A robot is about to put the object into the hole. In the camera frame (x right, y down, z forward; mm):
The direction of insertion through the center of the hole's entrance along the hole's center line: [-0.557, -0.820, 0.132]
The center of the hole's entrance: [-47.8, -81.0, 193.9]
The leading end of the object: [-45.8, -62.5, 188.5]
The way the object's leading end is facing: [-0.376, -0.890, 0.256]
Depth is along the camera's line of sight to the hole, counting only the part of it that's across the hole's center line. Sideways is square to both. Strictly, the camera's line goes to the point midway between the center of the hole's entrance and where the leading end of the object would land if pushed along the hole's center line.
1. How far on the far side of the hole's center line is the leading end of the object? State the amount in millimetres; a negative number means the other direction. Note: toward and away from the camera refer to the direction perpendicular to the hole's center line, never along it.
-3.2
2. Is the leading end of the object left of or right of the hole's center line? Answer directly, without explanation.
left
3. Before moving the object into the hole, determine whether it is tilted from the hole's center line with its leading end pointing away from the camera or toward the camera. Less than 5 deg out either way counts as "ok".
away
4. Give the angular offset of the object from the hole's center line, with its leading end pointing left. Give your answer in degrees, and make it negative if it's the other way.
-11
